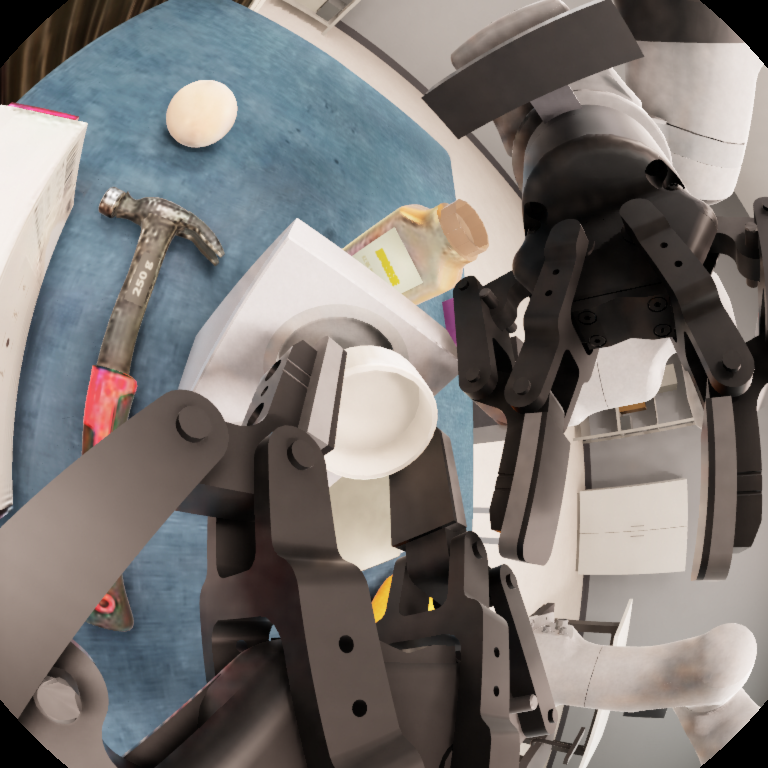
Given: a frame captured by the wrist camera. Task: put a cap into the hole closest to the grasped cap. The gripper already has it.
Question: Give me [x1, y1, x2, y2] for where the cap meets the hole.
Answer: [170, 210, 490, 530]
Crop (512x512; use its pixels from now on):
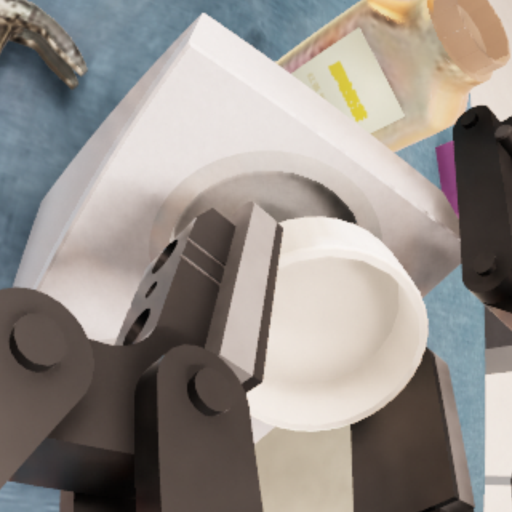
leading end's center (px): (309, 307)
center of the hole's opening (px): (266, 258)
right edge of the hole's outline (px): (363, 249)
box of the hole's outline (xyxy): [169, 170, 363, 329]
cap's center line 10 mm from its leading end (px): (317, 333)
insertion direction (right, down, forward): [-0.14, -0.62, 0.77]
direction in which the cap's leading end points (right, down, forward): [-0.20, -0.45, 0.87]
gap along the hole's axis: 17 mm
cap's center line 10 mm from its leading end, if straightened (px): (314, 341)
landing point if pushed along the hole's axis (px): (302, 258)
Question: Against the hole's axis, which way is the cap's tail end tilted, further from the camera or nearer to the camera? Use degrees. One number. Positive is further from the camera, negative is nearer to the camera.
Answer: -11
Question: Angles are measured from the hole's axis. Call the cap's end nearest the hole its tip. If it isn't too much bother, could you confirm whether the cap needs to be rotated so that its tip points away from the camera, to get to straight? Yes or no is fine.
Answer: No
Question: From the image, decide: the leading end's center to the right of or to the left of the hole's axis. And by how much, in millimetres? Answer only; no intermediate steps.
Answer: right, 8 mm
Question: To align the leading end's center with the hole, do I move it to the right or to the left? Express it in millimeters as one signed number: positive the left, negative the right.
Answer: +8
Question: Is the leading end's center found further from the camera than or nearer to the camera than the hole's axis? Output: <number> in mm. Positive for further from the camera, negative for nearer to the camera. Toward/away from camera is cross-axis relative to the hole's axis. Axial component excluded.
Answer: +1
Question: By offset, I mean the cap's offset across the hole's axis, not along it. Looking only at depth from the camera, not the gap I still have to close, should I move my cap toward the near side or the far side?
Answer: Toward the near side.
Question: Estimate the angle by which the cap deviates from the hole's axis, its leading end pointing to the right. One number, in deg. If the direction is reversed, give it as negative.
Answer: -4
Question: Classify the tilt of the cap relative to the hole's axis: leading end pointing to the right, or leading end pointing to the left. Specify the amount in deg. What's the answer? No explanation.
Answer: left, 4°
